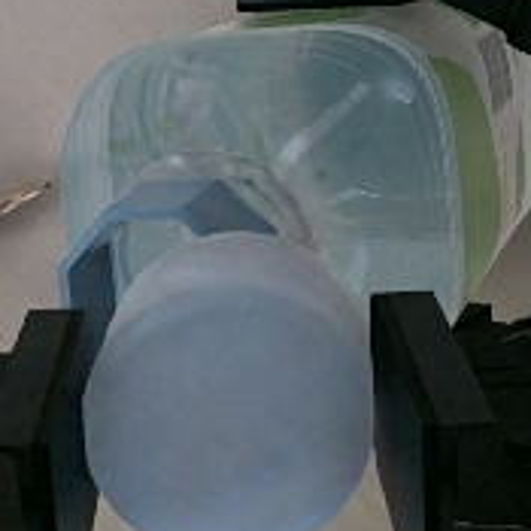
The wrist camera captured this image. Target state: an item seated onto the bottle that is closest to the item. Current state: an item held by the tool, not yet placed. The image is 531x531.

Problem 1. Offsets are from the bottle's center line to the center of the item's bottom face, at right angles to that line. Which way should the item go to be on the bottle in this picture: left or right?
left
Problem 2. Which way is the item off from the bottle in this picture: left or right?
right
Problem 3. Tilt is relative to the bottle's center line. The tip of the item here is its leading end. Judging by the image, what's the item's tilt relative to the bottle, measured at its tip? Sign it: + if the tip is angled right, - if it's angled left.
-16°
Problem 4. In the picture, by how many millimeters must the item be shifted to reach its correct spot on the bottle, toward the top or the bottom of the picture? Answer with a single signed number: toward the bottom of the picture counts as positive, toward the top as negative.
-2.5 mm
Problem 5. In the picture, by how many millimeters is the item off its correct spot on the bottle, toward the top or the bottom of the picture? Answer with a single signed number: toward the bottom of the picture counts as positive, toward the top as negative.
+2.5 mm
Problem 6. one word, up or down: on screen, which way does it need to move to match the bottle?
up
